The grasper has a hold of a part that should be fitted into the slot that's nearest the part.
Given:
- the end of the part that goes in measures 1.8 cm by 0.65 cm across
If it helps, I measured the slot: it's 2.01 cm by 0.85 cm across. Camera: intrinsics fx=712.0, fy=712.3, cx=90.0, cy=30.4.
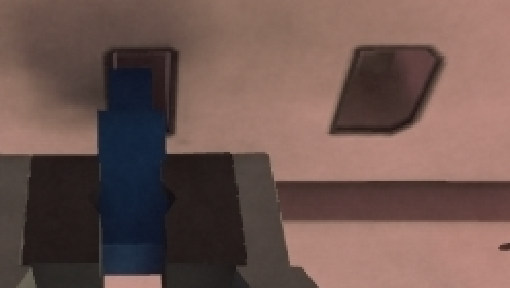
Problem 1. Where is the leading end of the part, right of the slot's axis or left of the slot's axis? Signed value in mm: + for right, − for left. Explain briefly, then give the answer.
Leading end at [131, 103], slot at [142, 95]
Gap along the axis ≈ 0.2 mm
Pushed straight in, it lands at [131, 102]
Its miss has a component of 10.8 px left
Scale that way ≈ 6.39 px/mm
Offset = 10.8 / 6.39 = 1.7 mm
So: -1.7
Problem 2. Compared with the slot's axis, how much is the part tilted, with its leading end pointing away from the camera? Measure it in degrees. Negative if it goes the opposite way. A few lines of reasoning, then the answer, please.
Leading end at [131, 103]
20 mm back along its center line: [134, 220]
If it were straight, that would be at [132, 219]
The difference has a component of 0.6 px away from the camera
At about 3.5 px/mm, that's 0.6 / 3.5 = 0.2 mm
Its tail end leans asin(0.2 / 20) = 1° that way, so its leading end points toward the camera
So: -1
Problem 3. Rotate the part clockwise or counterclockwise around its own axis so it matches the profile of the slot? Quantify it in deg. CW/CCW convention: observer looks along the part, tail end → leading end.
Clockwise, 1°
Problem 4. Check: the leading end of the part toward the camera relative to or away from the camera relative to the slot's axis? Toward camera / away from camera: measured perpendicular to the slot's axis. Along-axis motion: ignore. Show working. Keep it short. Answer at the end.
Leading end at [131, 103], slot at [142, 95]
Gap along the axis ≈ 0.2 mm
Pushed straight in, it lands at [131, 102]
Its miss has a component of 7.0 px away from the camera
Scale that way ≈ 3.88 px/mm
Offset = 7.0 / 3.88 = 1.8 mm
So: Away
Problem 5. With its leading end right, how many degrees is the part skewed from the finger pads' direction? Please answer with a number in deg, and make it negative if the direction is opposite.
0
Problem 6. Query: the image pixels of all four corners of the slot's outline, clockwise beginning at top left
[112, 53], [171, 52], [168, 132], [116, 132]
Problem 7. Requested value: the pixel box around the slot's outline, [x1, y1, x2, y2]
[112, 52, 171, 132]
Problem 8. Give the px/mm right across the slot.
6.4
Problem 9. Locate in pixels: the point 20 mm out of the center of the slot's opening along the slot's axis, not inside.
[144, 212]
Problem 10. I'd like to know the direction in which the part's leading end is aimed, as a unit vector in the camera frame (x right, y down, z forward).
[0.02, -0.74, 0.67]
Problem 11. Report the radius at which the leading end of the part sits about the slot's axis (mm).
2.5 mm
